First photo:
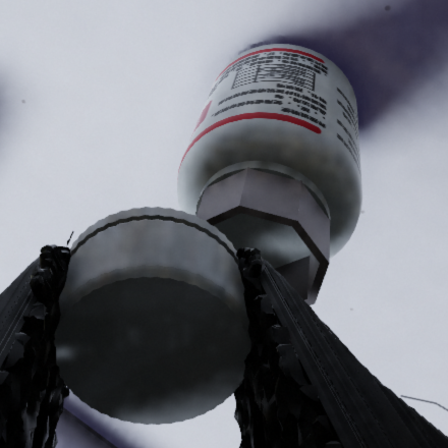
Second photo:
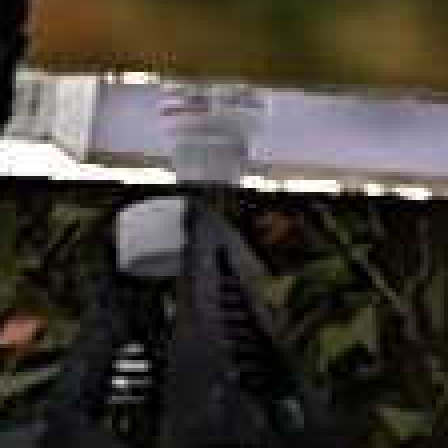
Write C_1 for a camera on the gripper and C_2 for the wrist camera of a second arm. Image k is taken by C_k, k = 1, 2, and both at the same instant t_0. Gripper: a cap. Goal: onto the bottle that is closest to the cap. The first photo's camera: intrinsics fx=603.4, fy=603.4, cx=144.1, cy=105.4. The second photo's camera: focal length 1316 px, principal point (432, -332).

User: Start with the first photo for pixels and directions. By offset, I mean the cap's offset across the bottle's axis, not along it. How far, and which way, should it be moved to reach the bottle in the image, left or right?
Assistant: 15 mm right
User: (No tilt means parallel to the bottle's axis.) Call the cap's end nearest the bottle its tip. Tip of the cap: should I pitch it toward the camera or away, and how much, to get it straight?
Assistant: Toward, 7°
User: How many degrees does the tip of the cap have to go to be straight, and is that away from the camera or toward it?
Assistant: 7°, toward the camera
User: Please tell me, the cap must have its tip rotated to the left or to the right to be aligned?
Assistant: To the right.
